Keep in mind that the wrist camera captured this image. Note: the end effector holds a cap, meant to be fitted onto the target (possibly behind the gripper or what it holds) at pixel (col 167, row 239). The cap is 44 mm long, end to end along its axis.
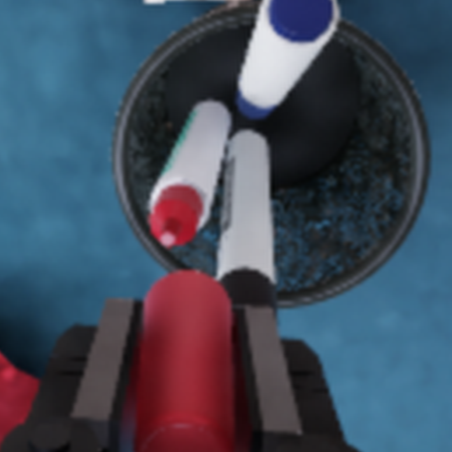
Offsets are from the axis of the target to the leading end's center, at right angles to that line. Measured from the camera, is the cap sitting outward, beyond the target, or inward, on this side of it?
Outward

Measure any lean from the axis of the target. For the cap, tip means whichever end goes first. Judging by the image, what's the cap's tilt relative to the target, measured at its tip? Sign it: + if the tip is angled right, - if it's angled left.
-4°

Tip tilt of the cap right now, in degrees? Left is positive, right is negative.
+4°

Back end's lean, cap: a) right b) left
a

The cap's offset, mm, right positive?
7.4 mm

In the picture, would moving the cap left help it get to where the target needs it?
Yes
